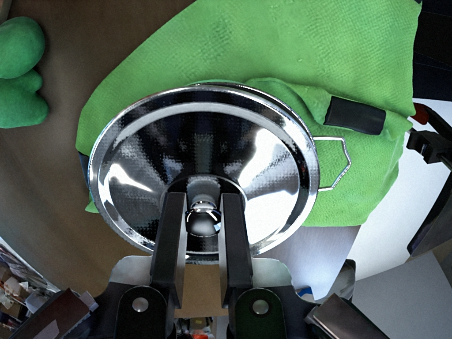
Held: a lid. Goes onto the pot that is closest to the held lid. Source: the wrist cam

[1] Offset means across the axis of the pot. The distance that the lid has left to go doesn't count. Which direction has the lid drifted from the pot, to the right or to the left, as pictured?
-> It has drifted to the left.
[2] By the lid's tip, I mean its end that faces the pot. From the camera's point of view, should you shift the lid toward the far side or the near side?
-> The far side
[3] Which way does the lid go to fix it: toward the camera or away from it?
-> Away from the camera, 5.3 mm.
